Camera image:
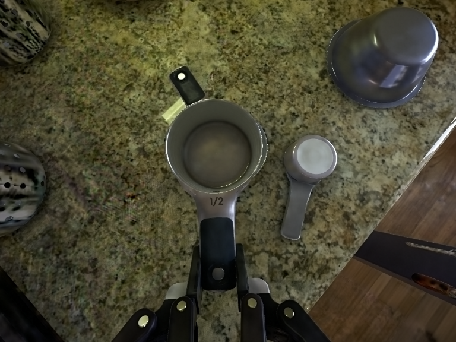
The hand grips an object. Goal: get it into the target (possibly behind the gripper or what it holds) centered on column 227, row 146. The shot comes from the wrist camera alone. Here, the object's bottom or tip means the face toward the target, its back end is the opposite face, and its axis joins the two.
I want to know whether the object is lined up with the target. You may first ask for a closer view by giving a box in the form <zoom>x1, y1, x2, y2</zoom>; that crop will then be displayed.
<zoom>110, 60, 320, 270</zoom>
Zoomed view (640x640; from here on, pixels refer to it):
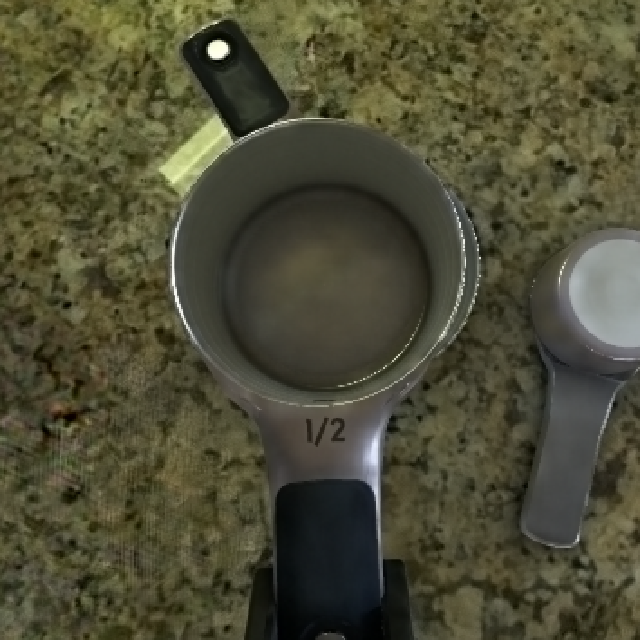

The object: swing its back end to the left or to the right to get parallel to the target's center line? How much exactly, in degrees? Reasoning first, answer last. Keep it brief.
Bottom at (325, 286)
30 mm back along its center line: (317, 263)
If it were straight, that would be at (319, 258)
The difference has a component of 1.2 px to the left
At about 3.97 px/mm, that's 1.2 / 3.97 = 0.3 mm
Its back end leans asin(0.3 / 30) = 1° that way, so its bottom points to the right
Answer: 1° right

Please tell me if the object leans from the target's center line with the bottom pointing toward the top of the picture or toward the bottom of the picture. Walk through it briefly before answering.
Bottom at (325, 286)
30 mm back along its center line: (317, 263)
If it were straight, that would be at (319, 258)
The difference has a component of 5.5 px toward the bottom of the picture
At about 3.85 px/mm, that's 5.5 / 3.85 = 1.4 mm
Its back end leans asin(1.4 / 30) = 3° that way, so its bottom points toward the top of the picture
Answer: Up

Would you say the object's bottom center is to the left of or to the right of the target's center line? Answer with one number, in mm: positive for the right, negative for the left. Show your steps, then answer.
Bottom at (325, 286), target at (356, 262)
Gap along the axis ≈ 25.4 mm
Pushed straight in, it lands at (329, 303)
Its miss has a component of 27.5 px to the left
Scale that way ≈ 2.86 px/mm
Offset = 27.5 / 2.86 = 9.6 mm
Answer: -9.6

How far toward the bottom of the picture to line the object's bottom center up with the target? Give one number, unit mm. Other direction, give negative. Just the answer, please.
-14.5

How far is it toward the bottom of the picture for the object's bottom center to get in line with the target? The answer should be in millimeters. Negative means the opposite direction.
-14.5

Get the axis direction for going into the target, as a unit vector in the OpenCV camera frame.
[-0.01, 0.15, 0.99]

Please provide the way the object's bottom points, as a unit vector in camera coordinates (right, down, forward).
[0.00, 0.10, 1.00]

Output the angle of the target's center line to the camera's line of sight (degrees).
16
